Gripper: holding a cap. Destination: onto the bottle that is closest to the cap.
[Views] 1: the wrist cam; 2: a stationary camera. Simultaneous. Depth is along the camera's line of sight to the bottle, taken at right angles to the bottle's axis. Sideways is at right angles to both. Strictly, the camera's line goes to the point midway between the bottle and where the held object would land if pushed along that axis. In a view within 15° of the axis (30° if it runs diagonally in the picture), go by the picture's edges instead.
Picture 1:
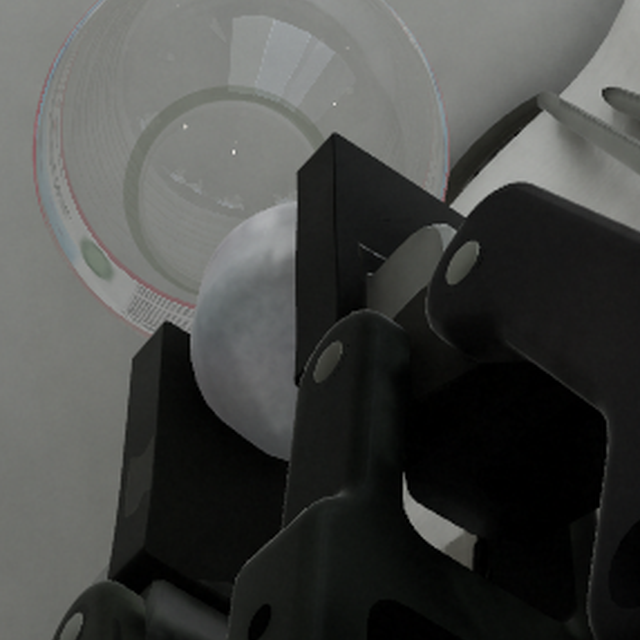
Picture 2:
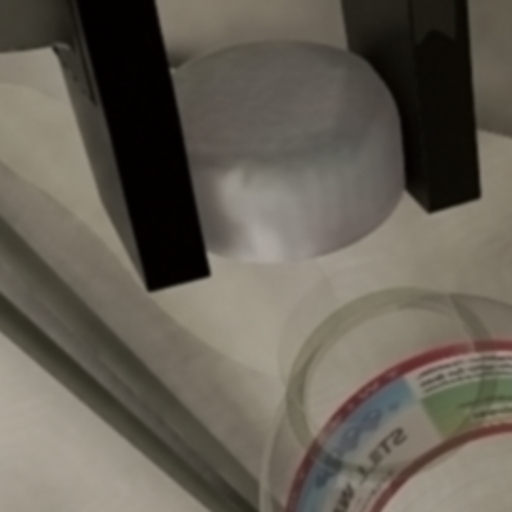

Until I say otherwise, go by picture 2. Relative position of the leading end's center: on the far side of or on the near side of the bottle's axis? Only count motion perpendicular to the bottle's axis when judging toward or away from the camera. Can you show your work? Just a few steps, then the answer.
Leading end at x=282, y=186, bottle at x=366, y=338
Gap along the axis ≈ 13.8 mm
Pushed straight on, it lands at x=322, y=252
Its miss has a component of 96.4 px to the far side
Scale that way ≈ 6.46 px/mm
Offset = 96.4 / 6.46 = 14.9 mm
Answer: Far side
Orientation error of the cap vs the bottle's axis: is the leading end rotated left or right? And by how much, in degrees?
18° left
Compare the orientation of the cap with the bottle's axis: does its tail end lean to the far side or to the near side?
Far side
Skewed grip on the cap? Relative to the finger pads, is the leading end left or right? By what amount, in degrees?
1° right
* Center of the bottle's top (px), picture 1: x=228, y=205
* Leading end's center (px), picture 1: x=322, y=308
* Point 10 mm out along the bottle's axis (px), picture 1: x=225, y=218
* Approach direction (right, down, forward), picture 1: [0.01, 0.01, 1.00]
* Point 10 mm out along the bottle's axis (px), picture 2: x=339, y=294
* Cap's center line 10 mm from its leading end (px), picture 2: x=272, y=113
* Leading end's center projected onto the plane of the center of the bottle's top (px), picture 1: x=320, y=285
